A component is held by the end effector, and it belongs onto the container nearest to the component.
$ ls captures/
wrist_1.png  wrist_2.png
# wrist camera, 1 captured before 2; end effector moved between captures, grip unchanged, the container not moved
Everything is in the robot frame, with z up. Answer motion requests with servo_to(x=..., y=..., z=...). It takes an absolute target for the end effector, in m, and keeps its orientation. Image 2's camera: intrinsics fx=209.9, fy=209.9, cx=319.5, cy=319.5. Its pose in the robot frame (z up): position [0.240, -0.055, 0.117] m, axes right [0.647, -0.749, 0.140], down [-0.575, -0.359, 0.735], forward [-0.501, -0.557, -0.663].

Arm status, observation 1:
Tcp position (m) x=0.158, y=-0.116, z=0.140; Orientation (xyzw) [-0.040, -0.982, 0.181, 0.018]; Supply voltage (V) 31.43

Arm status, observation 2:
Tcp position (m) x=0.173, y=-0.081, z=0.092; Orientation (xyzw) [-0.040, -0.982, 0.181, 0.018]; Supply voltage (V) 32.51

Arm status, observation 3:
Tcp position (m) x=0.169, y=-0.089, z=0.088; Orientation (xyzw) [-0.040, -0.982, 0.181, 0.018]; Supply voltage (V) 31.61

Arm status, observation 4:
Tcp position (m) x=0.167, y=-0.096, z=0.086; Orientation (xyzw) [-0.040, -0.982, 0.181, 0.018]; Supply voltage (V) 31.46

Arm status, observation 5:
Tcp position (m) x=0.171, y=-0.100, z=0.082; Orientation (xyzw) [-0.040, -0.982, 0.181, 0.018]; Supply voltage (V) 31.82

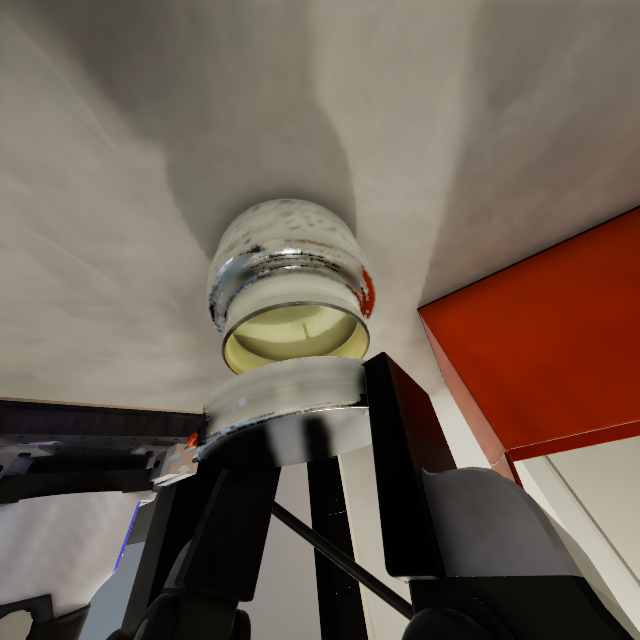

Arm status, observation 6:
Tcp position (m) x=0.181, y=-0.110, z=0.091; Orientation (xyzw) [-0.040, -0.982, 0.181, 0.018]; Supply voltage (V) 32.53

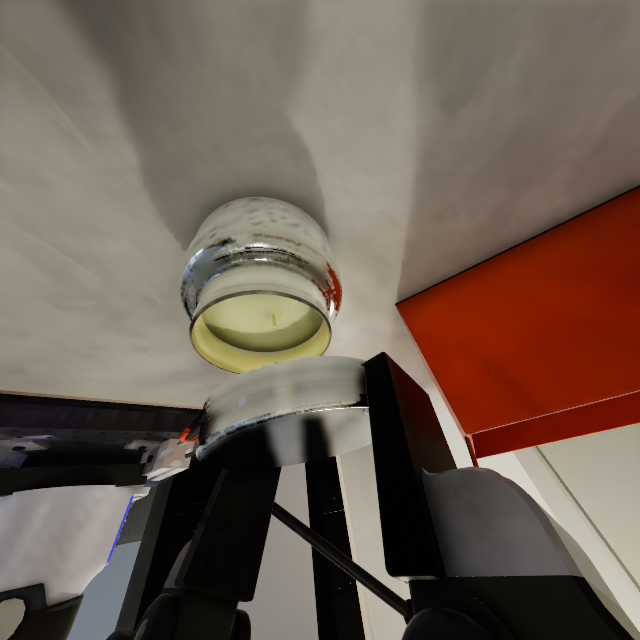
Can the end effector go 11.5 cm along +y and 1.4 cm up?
servo_to(x=0.181, y=0.005, z=0.105)

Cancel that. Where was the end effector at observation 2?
x=0.173, y=-0.081, z=0.092
